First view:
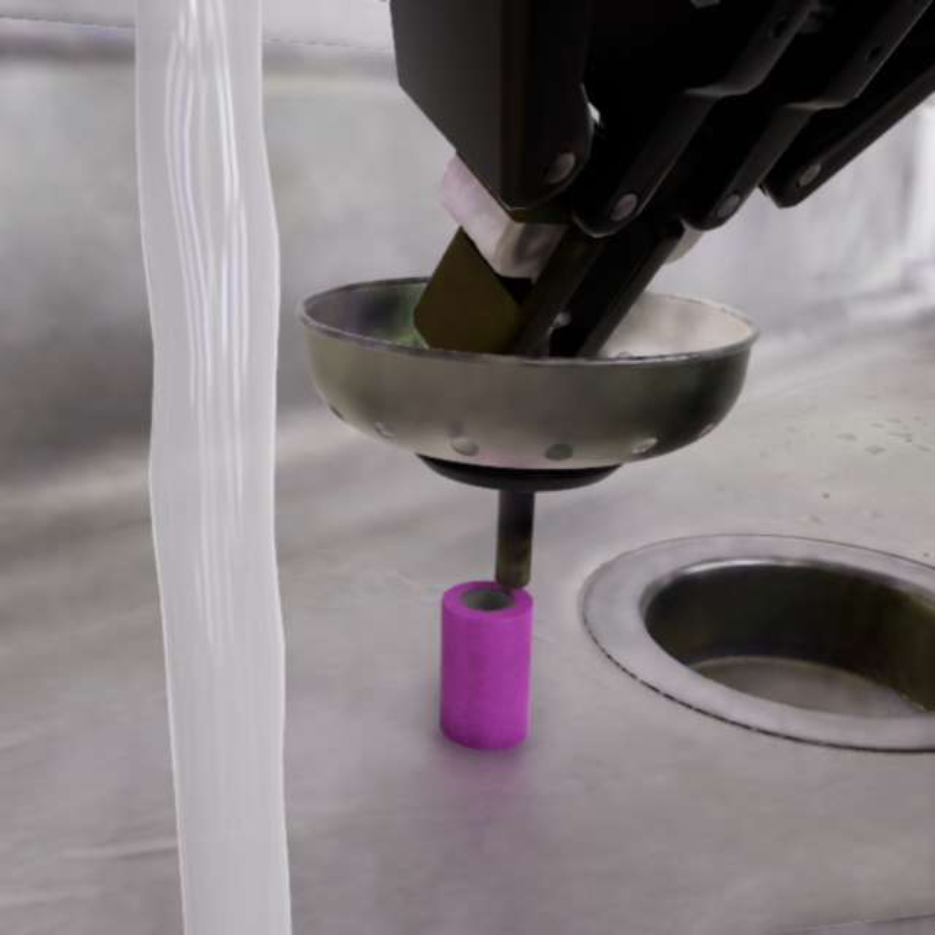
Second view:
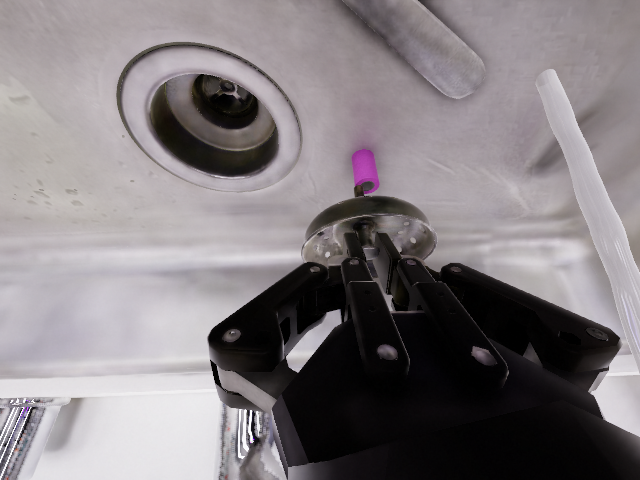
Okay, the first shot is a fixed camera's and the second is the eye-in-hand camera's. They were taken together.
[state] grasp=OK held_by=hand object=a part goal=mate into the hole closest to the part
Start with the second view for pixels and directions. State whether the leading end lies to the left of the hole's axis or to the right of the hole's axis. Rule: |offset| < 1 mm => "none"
left
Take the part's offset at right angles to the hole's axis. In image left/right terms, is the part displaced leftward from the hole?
Yes
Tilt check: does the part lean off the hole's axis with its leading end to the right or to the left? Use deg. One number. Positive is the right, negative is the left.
0
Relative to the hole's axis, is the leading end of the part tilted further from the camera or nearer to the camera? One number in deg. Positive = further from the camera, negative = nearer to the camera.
1
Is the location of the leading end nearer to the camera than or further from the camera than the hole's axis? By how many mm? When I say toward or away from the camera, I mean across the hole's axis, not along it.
1.7 mm nearer
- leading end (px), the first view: (512, 584)
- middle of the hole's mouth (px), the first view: (487, 599)
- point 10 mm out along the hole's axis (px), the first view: (489, 549)
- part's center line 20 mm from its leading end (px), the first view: (517, 484)
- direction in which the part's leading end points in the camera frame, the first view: [-0.03, 0.95, 0.32]
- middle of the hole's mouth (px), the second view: (367, 186)
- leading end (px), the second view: (358, 187)
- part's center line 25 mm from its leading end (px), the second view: (362, 216)
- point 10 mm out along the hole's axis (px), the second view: (369, 197)
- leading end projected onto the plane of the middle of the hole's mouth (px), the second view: (358, 186)
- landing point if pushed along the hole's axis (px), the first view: (511, 590)
